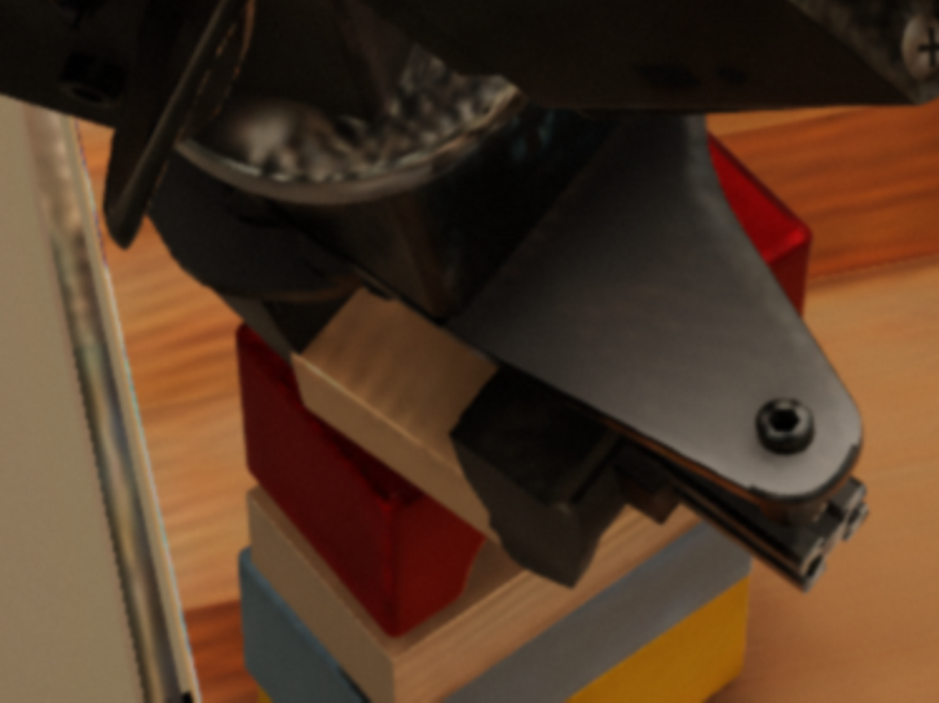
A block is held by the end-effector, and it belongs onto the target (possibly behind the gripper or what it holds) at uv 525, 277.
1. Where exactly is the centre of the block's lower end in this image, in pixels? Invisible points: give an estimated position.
(489, 375)

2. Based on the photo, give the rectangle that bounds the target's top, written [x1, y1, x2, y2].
[227, 62, 819, 509]

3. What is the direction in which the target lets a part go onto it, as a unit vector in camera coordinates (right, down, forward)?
[0.00, 0.61, 0.80]

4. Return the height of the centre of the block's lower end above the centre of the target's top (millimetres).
8 mm

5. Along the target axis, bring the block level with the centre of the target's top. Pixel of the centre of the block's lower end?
(489, 412)

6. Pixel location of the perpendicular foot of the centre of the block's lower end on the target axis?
(526, 238)

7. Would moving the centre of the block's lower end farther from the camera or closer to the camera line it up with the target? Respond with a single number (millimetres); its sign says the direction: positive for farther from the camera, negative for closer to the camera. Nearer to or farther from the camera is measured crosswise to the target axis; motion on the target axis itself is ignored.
18

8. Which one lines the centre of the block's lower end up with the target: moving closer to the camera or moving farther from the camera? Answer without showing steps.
Farther

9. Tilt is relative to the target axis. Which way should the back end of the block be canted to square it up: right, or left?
It should be canted right.

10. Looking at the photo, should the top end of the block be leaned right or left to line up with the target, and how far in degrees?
Right, 3°

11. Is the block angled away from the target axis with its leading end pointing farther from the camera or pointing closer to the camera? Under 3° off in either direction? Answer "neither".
Farther

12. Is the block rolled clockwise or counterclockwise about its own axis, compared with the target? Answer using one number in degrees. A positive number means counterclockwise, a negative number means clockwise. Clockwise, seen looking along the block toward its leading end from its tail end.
14

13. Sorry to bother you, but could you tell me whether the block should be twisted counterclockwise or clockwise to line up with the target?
Clockwise
